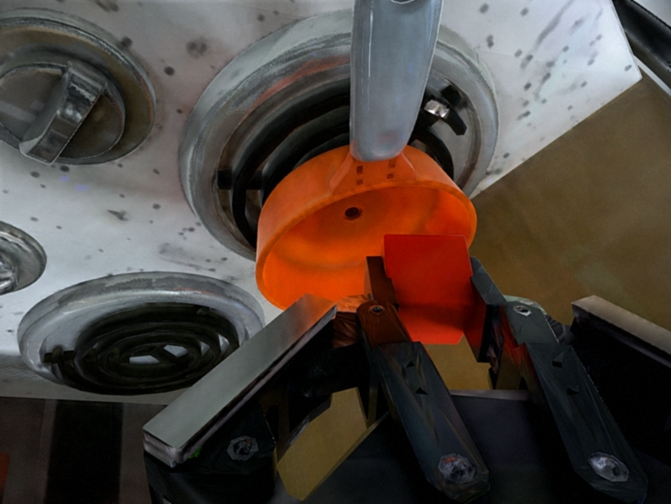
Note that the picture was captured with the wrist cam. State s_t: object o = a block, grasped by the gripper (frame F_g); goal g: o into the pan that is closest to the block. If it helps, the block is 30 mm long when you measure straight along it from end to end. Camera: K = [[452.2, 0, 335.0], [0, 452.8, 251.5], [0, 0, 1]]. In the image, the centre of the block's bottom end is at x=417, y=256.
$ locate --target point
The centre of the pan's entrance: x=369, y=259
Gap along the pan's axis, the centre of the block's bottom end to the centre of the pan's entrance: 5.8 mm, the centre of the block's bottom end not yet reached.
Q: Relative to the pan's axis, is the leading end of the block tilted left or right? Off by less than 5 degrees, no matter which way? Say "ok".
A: right
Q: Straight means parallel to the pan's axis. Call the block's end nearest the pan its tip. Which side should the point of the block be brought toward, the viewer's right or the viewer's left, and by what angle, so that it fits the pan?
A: The viewer's left, 13°
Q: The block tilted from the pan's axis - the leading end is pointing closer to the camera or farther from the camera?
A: farther
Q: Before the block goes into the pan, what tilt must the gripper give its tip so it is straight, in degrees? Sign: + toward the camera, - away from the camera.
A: +5°
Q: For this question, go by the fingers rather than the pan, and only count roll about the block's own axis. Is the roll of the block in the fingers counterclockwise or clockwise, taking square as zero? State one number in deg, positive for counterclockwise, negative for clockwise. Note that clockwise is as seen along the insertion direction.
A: 0
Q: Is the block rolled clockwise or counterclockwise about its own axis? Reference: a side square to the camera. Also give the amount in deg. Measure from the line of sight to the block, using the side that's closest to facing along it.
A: 14 degrees clockwise
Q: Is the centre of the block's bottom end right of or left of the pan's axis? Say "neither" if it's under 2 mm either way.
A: right
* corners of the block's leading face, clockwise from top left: x=383, y=232, x=465, y=234, x=447, y=278, x=375, y=276
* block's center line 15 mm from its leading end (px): x=421, y=290
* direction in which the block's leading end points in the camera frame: [0.01, -0.81, 0.59]
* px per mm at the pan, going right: 2.5
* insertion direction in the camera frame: [-0.23, -0.80, 0.56]
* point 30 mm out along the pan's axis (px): x=392, y=327
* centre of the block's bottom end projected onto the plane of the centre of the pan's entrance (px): x=412, y=245
